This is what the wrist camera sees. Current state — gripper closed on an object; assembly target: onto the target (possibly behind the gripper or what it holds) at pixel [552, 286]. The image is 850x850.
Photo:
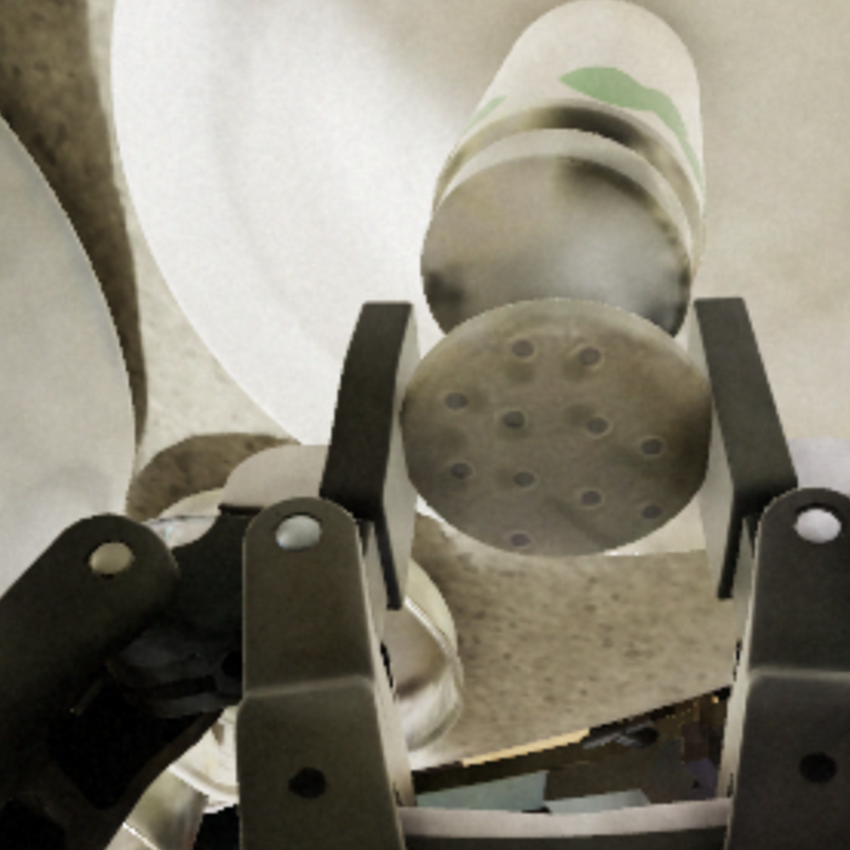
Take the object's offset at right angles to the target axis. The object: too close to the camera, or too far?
Too far
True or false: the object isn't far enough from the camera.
False
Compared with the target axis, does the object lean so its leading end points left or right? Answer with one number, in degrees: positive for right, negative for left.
-7
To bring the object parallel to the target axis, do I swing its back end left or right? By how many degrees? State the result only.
Left, 7 degrees
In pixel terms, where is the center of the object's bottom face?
(557,427)
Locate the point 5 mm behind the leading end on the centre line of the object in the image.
(557,452)
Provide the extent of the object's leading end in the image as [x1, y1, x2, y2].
[402, 294, 712, 535]
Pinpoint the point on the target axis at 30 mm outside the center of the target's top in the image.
(523,405)
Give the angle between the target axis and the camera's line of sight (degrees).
30 degrees
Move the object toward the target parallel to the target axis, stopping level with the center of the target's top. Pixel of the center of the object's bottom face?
(579,314)
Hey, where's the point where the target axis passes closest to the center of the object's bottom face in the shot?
(525,395)
